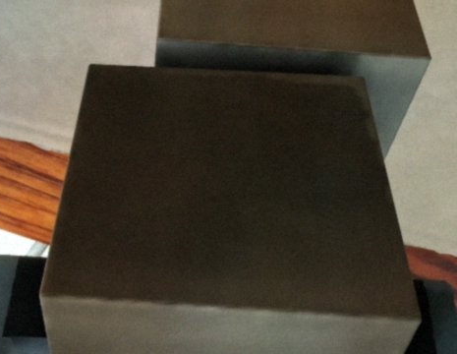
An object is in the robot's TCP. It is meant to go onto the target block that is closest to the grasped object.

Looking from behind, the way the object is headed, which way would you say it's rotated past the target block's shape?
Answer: Counterclockwise.
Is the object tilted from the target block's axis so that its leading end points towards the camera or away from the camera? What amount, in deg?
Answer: Away, 4°
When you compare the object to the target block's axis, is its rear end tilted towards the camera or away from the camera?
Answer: Towards
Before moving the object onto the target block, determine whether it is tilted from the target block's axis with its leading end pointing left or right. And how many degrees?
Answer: 0°
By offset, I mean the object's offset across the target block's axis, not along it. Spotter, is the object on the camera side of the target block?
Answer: No
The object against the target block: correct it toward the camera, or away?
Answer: toward the camera
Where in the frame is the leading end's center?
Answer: [214, 171]
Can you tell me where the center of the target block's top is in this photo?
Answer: [268, 144]
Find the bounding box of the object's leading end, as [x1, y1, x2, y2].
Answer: [88, 62, 364, 256]
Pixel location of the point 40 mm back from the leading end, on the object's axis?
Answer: [213, 312]
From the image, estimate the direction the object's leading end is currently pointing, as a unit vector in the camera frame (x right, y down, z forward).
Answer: [0.08, -0.71, 0.70]
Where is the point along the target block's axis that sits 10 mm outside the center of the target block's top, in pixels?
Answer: [270, 175]
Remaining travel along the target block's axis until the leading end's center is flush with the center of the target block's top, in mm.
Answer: 6.6 mm
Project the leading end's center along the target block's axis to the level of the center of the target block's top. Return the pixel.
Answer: [214, 151]
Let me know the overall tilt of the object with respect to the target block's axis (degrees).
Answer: 4°
